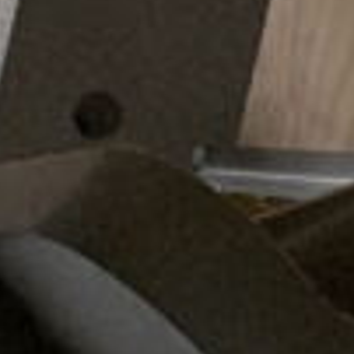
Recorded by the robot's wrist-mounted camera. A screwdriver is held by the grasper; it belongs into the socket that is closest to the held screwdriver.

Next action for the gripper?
Swing the screwdriver's tail end 7° left and 5° up in the image, pivoting on its leading end. Shift the screwdriver 12.5 mm left and 7.0 mm up in the image. Then push it straight in.

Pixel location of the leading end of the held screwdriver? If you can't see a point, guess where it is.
(194, 166)

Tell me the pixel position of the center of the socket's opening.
(98, 116)

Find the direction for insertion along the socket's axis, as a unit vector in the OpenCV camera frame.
[-0.26, 0.04, 0.96]

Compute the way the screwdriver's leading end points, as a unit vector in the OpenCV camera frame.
[-0.38, -0.05, 0.92]

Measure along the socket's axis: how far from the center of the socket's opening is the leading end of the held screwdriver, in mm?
Can't tell exactly when looking along the axis: roughly 0 to 14 mm. A look from the side would help.

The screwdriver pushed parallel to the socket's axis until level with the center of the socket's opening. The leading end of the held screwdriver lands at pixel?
(186, 168)
